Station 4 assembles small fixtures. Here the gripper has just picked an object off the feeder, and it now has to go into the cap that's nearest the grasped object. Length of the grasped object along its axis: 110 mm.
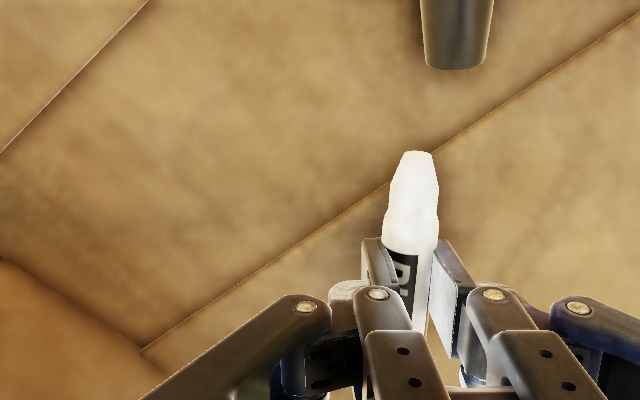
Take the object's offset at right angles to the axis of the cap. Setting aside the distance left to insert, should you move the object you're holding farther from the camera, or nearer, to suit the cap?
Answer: Farther
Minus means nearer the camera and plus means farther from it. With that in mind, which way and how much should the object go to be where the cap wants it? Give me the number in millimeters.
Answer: +4.5 mm
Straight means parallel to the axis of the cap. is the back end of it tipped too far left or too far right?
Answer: left
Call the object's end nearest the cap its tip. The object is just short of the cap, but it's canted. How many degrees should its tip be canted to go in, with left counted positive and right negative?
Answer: +5°
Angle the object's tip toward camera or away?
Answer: toward
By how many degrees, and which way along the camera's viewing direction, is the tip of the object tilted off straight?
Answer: 10° away from the camera
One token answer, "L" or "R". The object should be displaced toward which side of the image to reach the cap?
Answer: R
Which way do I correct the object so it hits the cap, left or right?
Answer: right
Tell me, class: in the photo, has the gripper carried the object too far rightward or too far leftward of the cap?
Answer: It has carried it too far leftward.
